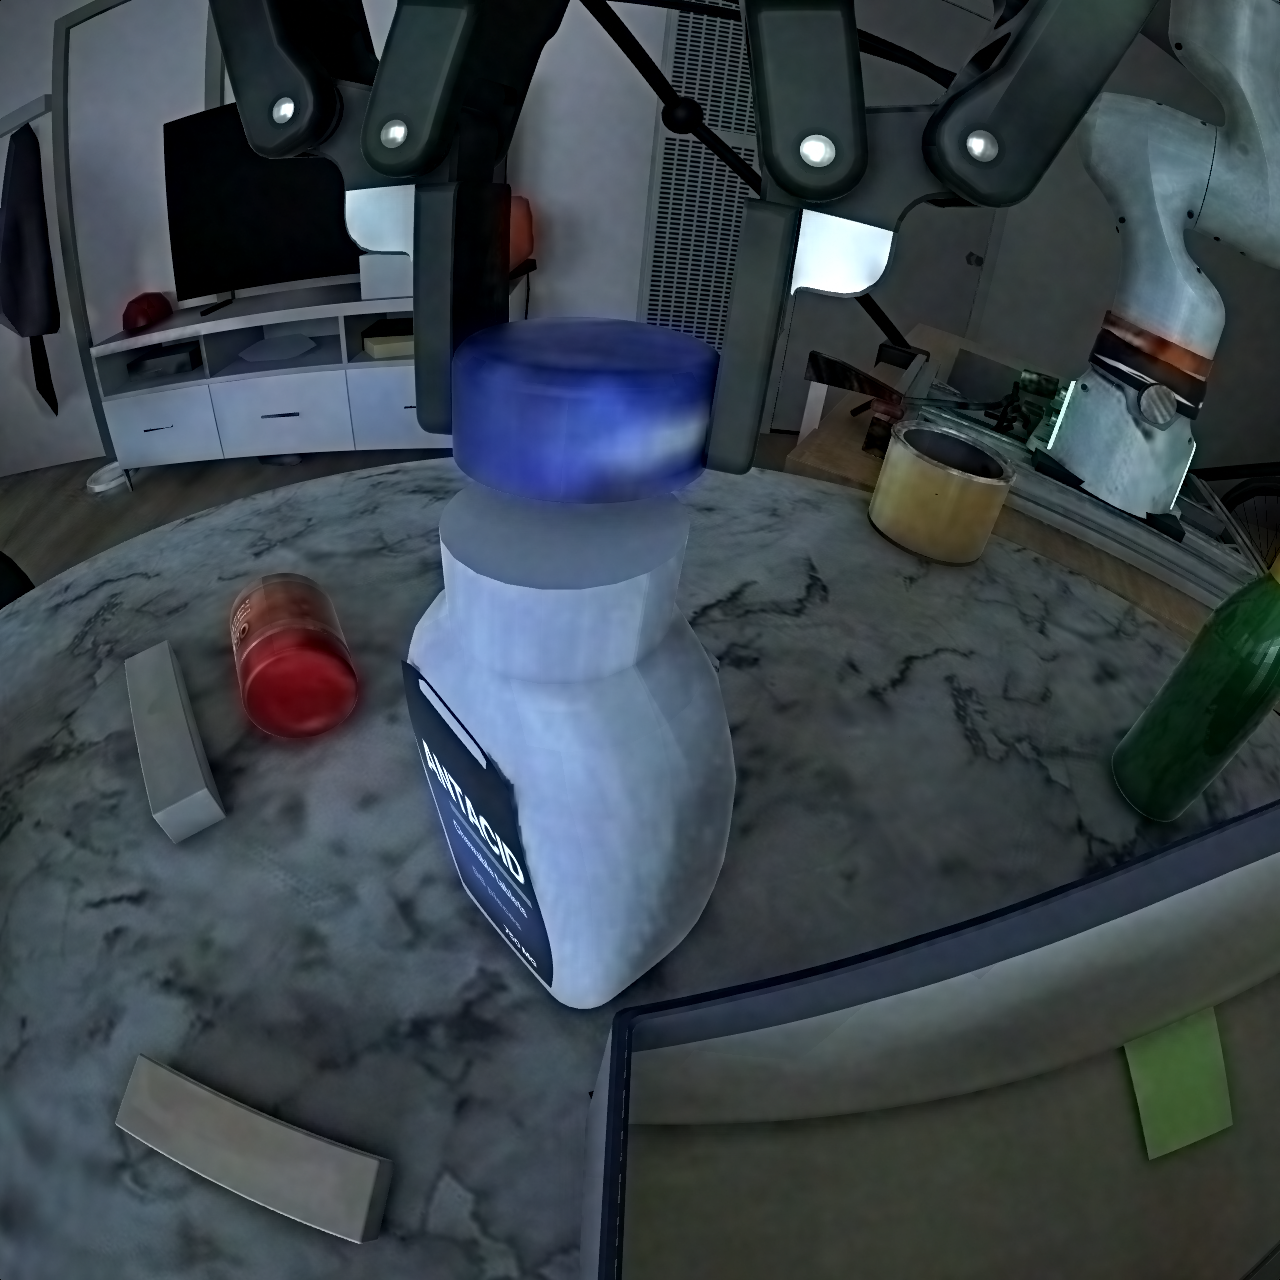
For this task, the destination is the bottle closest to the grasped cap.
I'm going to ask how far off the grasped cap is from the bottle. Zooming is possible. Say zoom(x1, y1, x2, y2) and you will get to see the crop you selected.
zoom(350, 260, 880, 790)
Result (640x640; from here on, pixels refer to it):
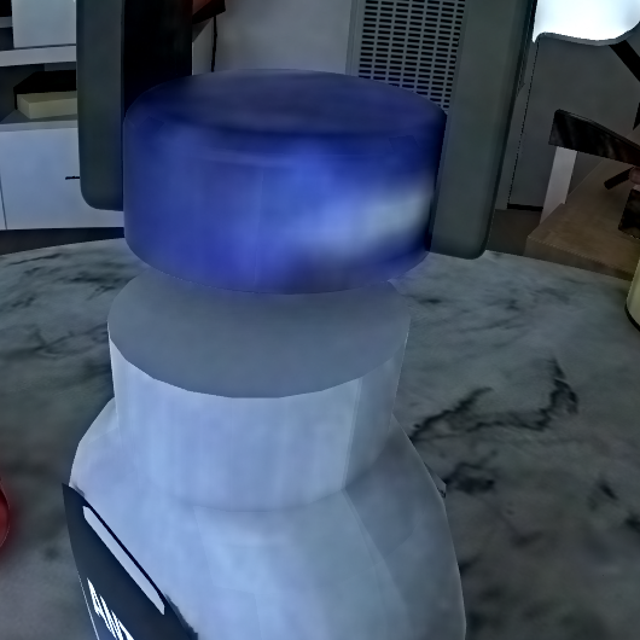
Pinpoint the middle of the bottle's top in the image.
[257, 304]
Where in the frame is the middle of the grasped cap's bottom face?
[280, 224]
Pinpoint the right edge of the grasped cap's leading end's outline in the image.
[433, 233]
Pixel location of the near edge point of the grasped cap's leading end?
[279, 297]
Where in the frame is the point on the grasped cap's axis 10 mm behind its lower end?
[284, 148]
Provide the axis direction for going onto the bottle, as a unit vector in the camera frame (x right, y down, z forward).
[-0.09, 0.75, 0.65]
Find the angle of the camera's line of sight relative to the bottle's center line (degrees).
61
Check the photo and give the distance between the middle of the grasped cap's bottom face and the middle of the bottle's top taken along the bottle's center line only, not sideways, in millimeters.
7
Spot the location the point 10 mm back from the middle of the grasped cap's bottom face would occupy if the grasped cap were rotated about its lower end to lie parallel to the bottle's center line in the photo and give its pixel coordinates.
[283, 148]
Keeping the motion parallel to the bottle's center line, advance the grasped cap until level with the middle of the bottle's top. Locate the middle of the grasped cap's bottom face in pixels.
[277, 271]
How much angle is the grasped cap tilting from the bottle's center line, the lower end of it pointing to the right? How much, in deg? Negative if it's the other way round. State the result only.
0
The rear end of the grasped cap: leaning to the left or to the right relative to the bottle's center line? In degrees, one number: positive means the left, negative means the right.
0
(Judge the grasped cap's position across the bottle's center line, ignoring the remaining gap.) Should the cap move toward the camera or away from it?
toward
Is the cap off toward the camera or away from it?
away
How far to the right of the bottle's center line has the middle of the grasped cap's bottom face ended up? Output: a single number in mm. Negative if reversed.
2
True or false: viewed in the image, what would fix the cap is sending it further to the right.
False
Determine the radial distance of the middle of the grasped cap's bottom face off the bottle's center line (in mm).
9
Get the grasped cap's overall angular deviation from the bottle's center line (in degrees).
1
